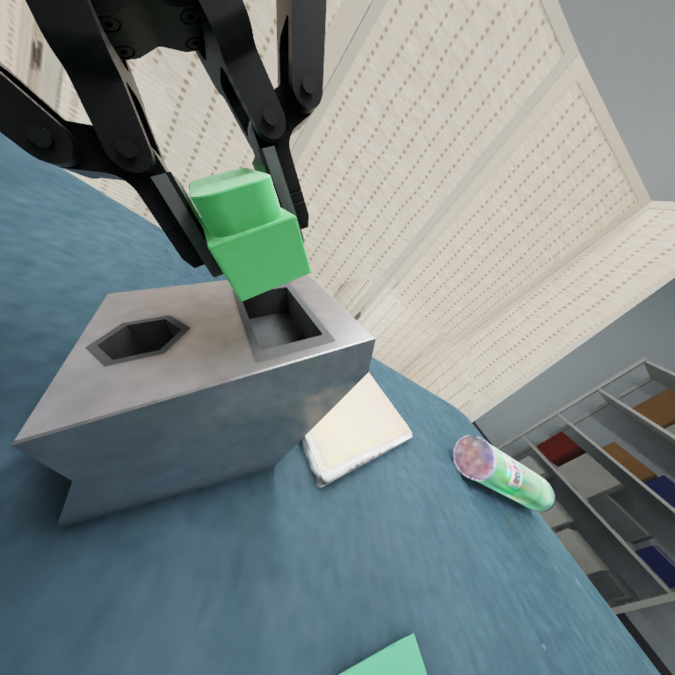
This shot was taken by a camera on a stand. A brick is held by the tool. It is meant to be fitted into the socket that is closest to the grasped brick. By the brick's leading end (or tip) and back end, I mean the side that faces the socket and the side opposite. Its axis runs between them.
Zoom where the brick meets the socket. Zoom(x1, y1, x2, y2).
zoom(150, 190, 410, 450)
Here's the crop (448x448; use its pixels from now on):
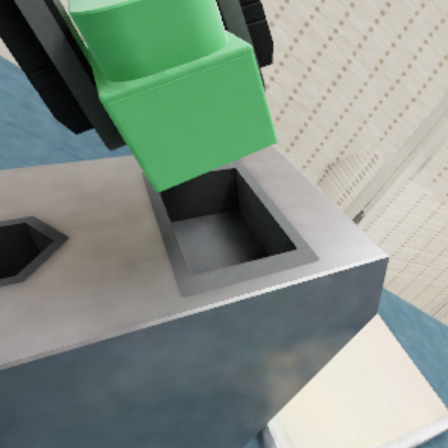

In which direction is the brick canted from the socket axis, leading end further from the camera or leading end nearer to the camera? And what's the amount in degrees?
Further, 5°

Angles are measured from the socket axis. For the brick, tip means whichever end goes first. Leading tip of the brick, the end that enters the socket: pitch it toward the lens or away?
Toward the lens

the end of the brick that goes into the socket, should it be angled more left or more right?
left
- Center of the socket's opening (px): (218, 210)
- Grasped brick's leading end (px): (189, 122)
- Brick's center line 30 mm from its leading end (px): (137, 6)
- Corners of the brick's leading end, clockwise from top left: (124, 107), (210, 76), (279, 142), (156, 193)
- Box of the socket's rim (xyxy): [154, 167, 298, 276]
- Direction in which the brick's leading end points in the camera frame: [0.16, 0.68, 0.71]
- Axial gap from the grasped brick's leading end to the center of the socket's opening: 31 mm
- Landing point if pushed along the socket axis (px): (203, 212)
